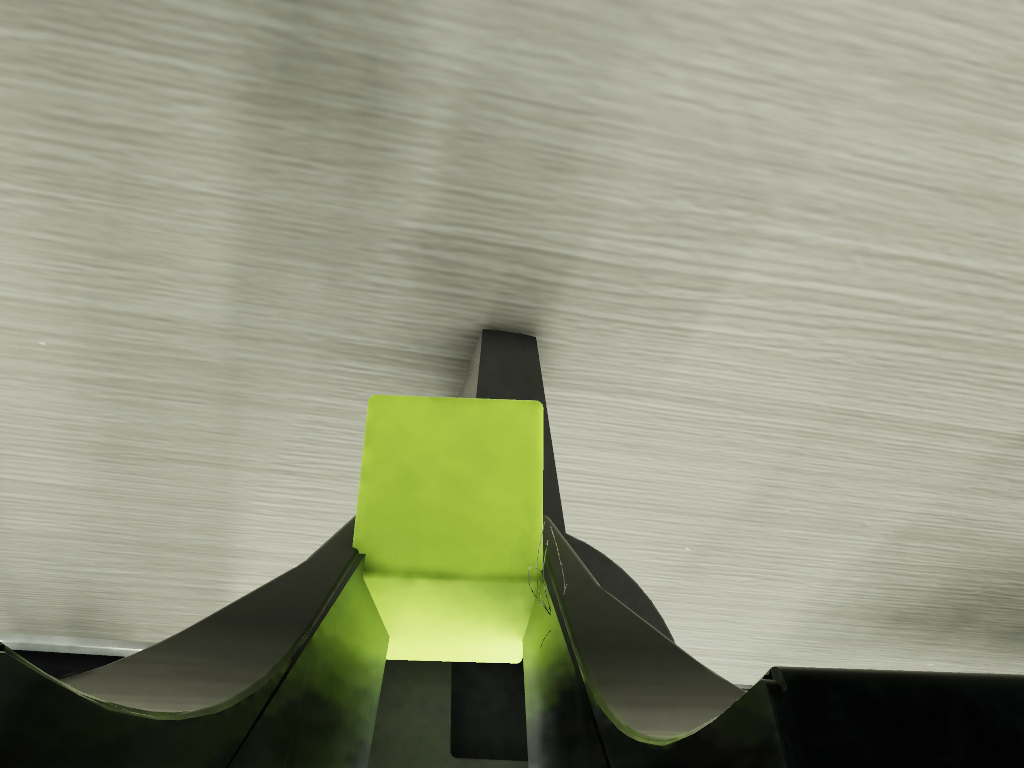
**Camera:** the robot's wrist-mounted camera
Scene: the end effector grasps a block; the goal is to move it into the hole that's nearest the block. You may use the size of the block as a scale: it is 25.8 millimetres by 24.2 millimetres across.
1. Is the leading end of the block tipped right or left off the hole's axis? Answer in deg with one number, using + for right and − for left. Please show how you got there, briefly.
Leading end at (456, 589)
50 mm back along its center line: (451, 483)
If it were straight, that would be at (532, 439)
The difference has a component of 77.7 px left
At about 7.29 px/mm, that's 77.7 / 7.29 = 10.7 mm
Its back end leans asin(10.7 / 50) = 12° that way, so its leading end points right
Answer: 12
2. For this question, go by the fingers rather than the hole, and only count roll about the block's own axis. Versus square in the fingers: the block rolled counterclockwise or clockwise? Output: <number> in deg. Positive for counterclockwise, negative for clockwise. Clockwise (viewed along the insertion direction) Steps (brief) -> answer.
Across its leading end, its midline runs from (388, 586) to (523, 591)
Square in the fingers, that would run from (388, 586) to (523, 591)
So it's rolled about 0°
Answer: 0
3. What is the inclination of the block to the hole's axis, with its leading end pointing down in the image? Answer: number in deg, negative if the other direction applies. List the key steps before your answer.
Leading end at (456, 589)
50 mm back along its center line: (451, 483)
If it were straight, that would be at (532, 439)
The difference has a component of 48.5 px down in the image
At about 6.3 px/mm, that's 48.5 / 6.3 = 7.7 mm
Its back end leans asin(7.7 / 50) = 9° that way, so its leading end points up in the image
Answer: -9
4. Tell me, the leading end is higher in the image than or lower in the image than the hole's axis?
Higher
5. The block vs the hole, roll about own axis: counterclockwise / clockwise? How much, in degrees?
1° clockwise
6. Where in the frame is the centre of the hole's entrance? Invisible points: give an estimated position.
(520, 682)
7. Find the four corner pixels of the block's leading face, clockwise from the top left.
(394, 518), (524, 523), (522, 664), (382, 660)
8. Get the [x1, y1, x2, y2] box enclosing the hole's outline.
[450, 605, 594, 764]
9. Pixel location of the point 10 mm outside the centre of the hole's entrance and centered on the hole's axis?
(534, 665)
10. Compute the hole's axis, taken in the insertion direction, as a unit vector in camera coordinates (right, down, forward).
[-0.26, 0.59, 0.77]
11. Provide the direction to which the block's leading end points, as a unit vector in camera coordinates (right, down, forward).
[-0.04, 0.48, 0.88]
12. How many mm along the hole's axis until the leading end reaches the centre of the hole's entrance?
28.9 mm
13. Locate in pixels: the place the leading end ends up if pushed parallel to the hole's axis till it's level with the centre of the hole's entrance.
(426, 647)
